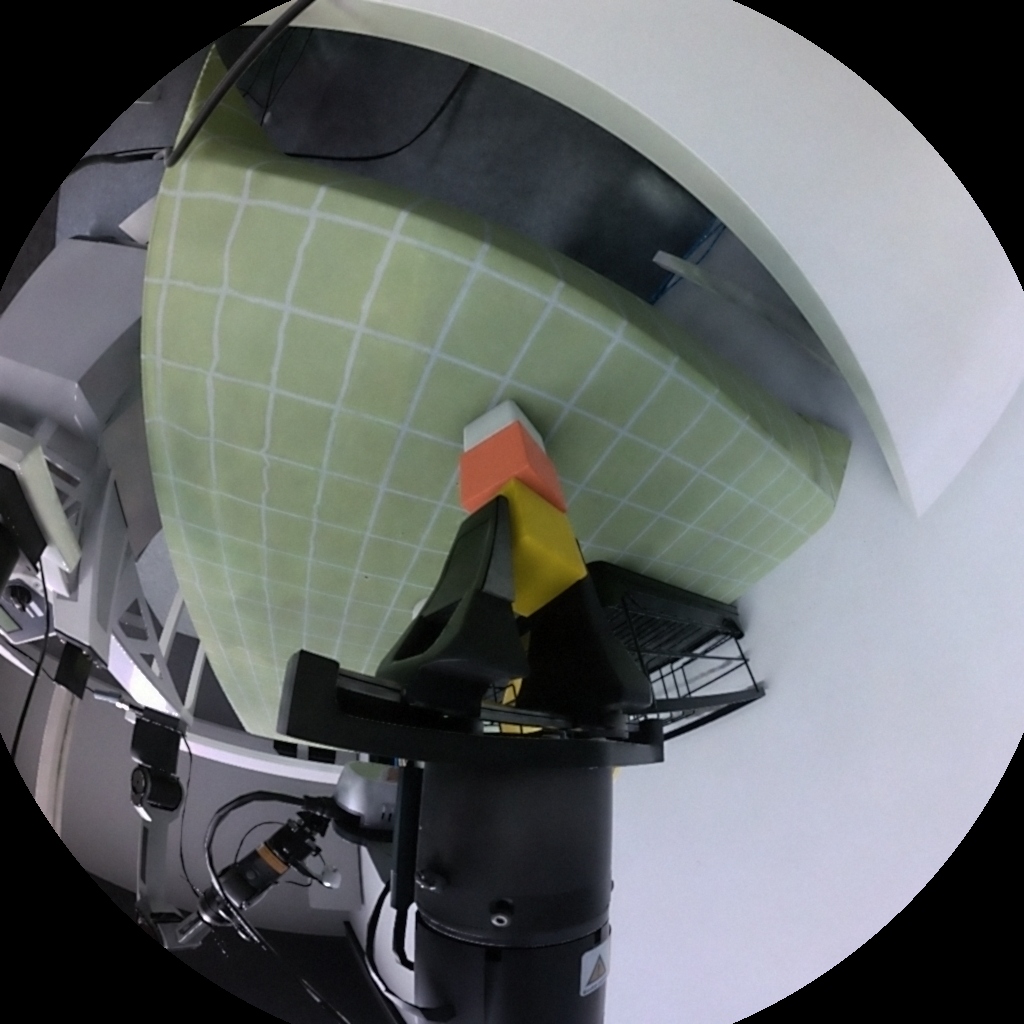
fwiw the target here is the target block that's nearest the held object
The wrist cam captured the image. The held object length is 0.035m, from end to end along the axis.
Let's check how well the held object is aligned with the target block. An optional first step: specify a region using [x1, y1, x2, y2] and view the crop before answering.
[430, 420, 610, 600]
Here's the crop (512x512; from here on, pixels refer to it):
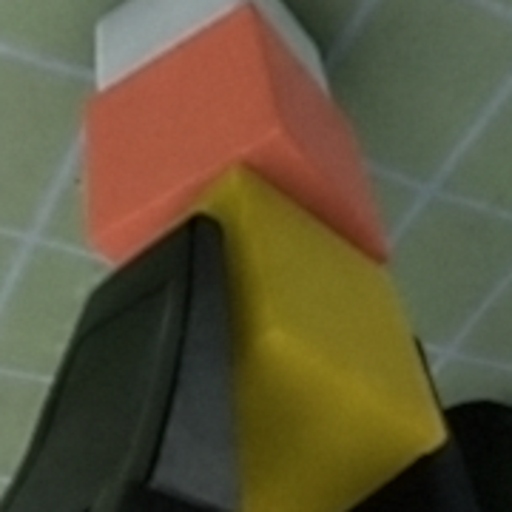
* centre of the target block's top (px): (245, 254)
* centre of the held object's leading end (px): (240, 288)
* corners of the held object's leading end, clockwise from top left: (84, 301), (236, 159), (392, 274), (244, 394)
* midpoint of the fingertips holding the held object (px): (267, 319)
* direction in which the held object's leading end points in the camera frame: [-0.13, -0.63, 0.76]
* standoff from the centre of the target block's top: 0.0033 m
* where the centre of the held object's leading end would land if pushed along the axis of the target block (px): (238, 272)
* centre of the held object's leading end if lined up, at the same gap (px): (247, 269)
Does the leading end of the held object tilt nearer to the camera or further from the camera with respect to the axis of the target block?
further
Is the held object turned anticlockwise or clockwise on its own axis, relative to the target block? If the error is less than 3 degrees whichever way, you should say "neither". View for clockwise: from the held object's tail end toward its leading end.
anticlockwise
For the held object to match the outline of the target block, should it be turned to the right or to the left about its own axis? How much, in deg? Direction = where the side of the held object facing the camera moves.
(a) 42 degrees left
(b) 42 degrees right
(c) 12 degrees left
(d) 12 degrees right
d
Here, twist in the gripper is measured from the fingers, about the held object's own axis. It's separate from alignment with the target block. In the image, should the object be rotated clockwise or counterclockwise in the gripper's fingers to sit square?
counterclockwise
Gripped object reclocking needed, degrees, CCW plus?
+5°
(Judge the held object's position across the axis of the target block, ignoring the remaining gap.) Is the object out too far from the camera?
Yes
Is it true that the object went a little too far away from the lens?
Yes
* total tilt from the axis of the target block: 6 degrees
